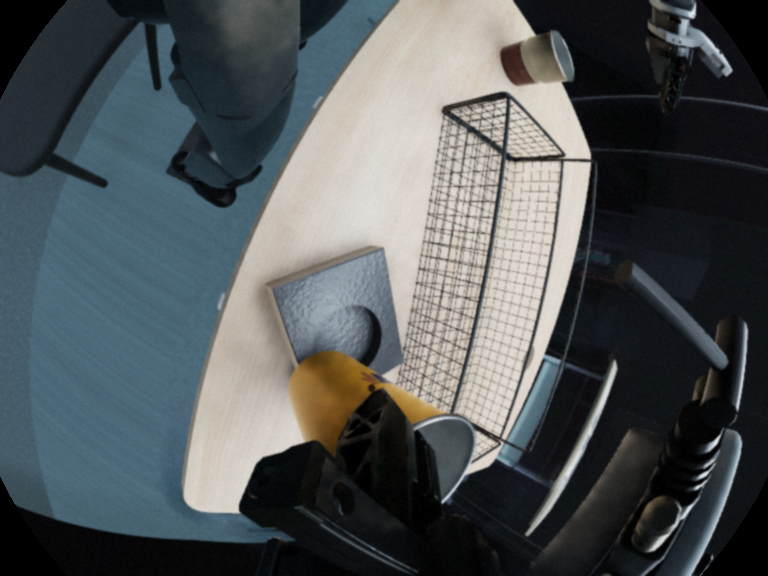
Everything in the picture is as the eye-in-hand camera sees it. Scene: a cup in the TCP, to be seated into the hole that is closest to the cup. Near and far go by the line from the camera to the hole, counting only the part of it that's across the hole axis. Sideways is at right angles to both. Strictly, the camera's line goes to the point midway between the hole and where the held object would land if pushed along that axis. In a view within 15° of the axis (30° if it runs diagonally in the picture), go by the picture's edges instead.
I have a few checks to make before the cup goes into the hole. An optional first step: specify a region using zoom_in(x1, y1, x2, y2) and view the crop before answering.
zoom_in(180, 270, 460, 550)
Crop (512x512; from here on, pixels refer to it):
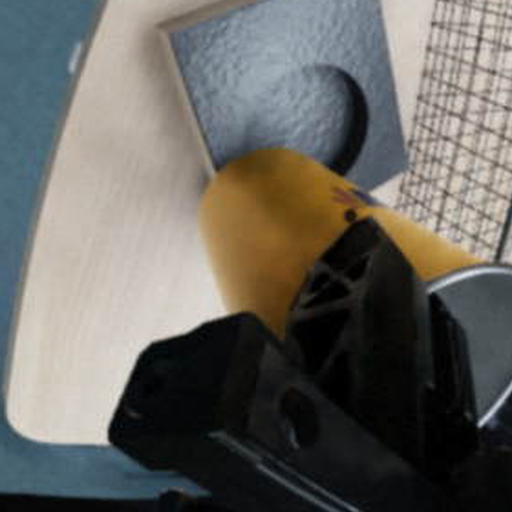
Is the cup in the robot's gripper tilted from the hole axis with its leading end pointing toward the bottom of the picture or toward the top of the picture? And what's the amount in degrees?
Up, 3°
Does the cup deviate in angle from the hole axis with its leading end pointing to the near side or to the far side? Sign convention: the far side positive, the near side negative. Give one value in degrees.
4
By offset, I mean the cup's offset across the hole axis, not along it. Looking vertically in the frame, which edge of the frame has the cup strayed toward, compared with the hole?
The bottom edge
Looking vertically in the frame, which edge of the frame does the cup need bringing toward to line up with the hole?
The top edge
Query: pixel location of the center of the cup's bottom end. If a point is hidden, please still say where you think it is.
(264, 210)
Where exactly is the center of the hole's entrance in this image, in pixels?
(309, 135)
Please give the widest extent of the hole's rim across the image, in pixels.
145 px
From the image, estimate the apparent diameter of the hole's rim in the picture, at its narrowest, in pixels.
116 px
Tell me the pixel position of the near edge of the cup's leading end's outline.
(216, 172)
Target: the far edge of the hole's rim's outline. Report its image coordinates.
(347, 172)
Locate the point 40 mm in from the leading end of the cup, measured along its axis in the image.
(306, 262)
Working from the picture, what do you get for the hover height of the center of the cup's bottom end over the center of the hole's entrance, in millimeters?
3.8 mm
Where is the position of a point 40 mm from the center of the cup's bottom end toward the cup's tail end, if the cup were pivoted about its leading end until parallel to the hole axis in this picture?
(314, 260)
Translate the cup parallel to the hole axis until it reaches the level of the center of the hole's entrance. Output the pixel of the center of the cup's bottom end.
(260, 206)
